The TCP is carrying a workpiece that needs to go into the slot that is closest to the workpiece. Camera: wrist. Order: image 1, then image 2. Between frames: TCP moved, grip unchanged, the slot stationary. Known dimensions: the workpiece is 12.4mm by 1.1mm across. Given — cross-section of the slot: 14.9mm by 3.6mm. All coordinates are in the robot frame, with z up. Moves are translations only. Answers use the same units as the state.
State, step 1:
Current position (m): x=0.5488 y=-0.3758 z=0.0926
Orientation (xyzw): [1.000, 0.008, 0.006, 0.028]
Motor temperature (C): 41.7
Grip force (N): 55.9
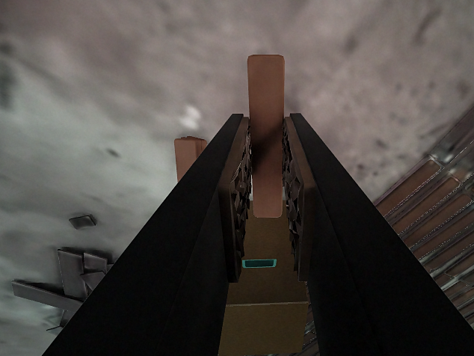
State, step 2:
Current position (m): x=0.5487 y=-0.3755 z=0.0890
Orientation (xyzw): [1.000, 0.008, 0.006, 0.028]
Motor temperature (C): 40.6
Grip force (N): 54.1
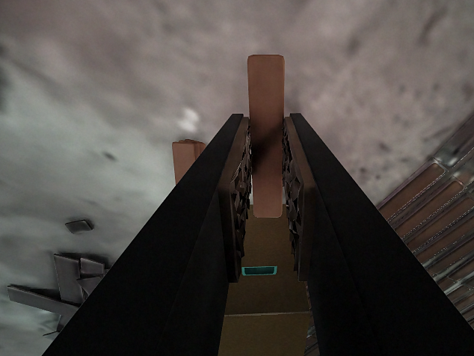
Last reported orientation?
[1.000, 0.008, 0.006, 0.028]
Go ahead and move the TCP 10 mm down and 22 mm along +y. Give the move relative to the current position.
x=0.0000 y=0.0220 z=-0.0100
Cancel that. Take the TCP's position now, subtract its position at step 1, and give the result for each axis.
x=-0.0001 y=0.0003 z=-0.0036
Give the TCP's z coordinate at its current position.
0.0890 m
